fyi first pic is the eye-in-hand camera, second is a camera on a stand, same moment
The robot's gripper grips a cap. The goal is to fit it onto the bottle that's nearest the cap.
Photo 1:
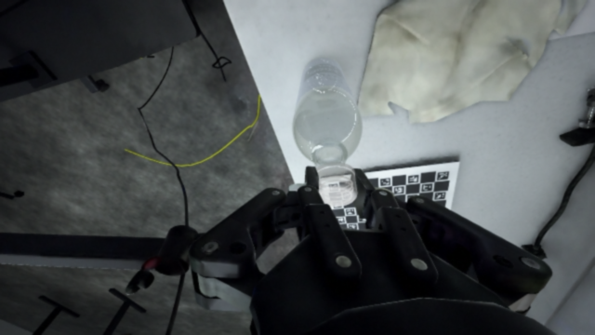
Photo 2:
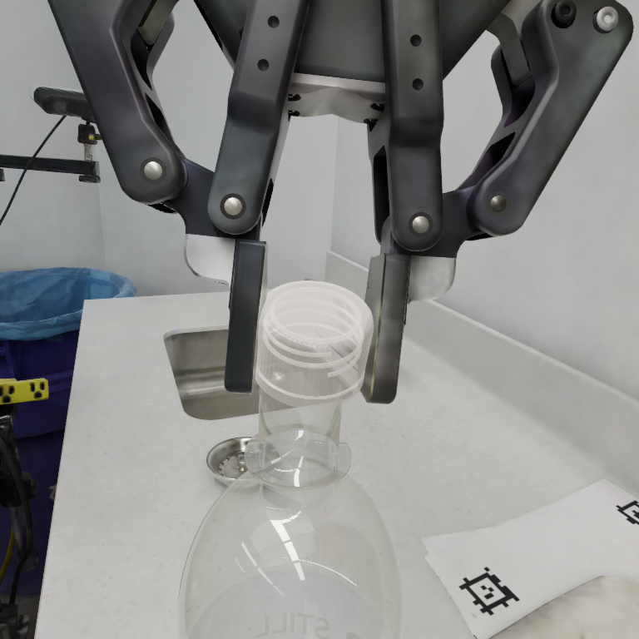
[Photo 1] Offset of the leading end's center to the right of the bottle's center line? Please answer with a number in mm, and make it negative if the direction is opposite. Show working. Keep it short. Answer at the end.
Leading end at (333, 174), bottle at (329, 157)
Gap along the axis ≈ 25.2 mm
Pushed straight on, it lands at (331, 156)
Its miss has a component of 2.5 px to the right
Scale that way ≈ 1.2 px/mm
Offset = 2.5 / 1.2 = 2.1 mm
So: 2.1
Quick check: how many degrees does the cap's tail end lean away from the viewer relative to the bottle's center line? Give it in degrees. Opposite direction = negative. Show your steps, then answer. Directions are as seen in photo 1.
If it were straight, the cap would be seen about 37° from end-on
It's seen about 55° from end-on
Its tail end leans 55 - 37 = 18° away from the viewer, so its leading end points toward the viewer
So: 18
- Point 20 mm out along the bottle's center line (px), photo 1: (330, 171)
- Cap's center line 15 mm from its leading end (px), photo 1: (335, 192)
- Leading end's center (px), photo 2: (309, 367)
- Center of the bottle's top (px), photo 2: (298, 447)
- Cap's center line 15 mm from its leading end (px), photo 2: (314, 324)
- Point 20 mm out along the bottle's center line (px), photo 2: (301, 385)
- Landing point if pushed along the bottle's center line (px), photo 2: (305, 446)
